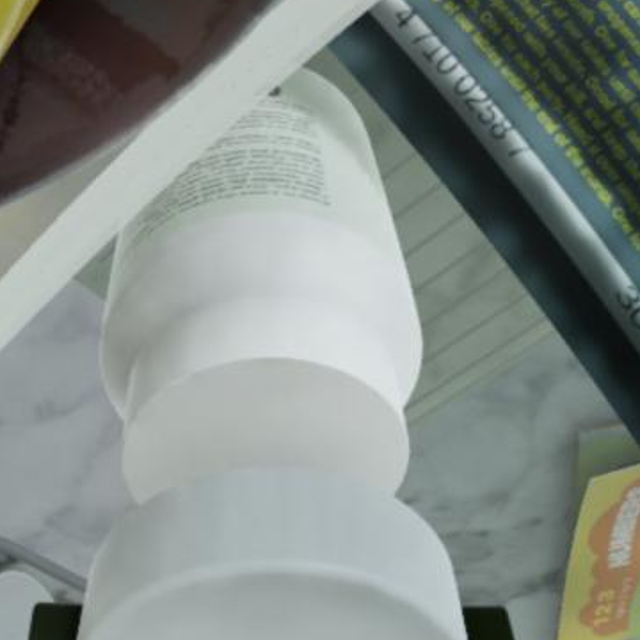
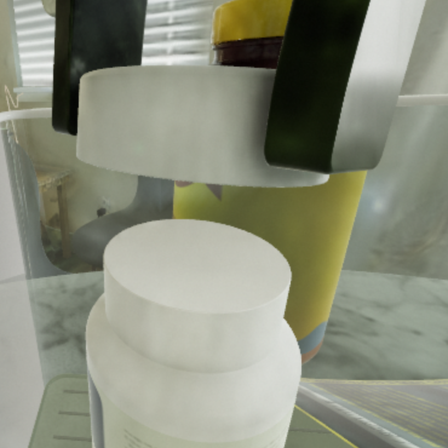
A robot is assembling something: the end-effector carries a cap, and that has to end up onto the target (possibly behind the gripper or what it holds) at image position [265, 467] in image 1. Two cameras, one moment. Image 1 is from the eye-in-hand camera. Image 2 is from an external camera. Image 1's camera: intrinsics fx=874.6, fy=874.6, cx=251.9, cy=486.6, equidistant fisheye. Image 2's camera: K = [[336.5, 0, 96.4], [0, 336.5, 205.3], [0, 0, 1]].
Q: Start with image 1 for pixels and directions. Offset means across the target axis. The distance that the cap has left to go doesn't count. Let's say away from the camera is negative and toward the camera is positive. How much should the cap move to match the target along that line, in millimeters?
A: +2 mm

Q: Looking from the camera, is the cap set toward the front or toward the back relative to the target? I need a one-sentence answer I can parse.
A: It is set toward the back.

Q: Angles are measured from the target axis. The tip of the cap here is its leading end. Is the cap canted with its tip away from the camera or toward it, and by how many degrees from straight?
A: Tip away from the camera, 9°

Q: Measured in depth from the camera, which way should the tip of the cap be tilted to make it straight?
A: Toward the camera

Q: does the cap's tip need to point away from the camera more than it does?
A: no
